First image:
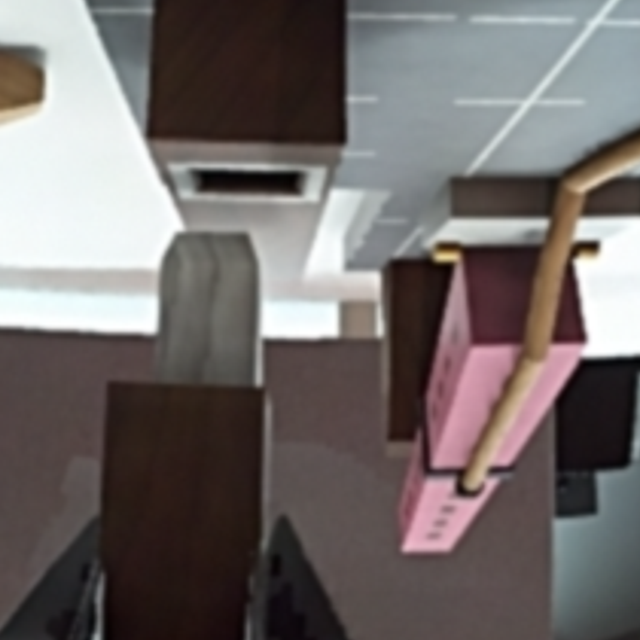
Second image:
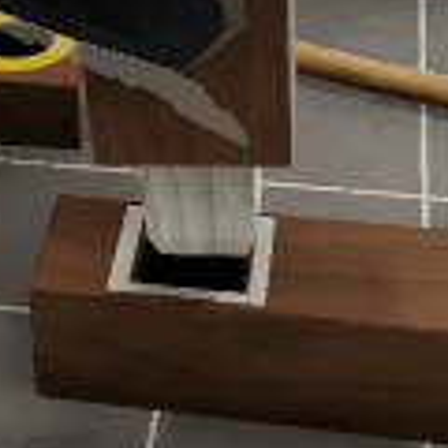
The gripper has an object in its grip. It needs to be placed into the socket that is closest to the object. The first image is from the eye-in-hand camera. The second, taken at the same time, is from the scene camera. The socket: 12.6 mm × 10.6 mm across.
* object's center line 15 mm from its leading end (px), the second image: (199, 124)
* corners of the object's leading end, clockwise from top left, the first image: (169, 229), (253, 231), (257, 254), (180, 252)
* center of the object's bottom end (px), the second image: (206, 233)
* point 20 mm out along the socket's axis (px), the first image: (244, 374)

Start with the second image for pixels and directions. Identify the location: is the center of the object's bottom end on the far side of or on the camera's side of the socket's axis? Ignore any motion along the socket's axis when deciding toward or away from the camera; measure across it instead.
camera's side

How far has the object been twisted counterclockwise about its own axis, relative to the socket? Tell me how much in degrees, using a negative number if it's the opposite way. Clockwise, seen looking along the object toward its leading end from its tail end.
2

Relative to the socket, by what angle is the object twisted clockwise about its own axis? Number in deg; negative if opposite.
-2

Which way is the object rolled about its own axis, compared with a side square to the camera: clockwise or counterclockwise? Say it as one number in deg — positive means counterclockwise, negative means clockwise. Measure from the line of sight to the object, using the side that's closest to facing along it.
-7
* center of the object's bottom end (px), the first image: (215, 242)
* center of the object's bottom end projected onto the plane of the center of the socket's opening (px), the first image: (216, 186)
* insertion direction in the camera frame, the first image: [0.01, -0.94, 0.33]
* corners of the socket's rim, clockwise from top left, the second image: (144, 217), (254, 227), (245, 290), (129, 278)
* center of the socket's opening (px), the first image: (248, 183)
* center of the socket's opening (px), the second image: (193, 252)
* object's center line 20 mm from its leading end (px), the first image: (208, 431)
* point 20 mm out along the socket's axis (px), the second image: (196, 113)
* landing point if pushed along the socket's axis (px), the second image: (205, 273)
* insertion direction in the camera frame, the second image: [0.04, 0.79, 0.62]

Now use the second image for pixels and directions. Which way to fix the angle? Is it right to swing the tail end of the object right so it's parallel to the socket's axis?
yes

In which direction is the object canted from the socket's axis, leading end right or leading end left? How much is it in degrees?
4° right

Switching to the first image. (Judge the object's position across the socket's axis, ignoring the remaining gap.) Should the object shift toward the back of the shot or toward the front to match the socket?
Toward the front
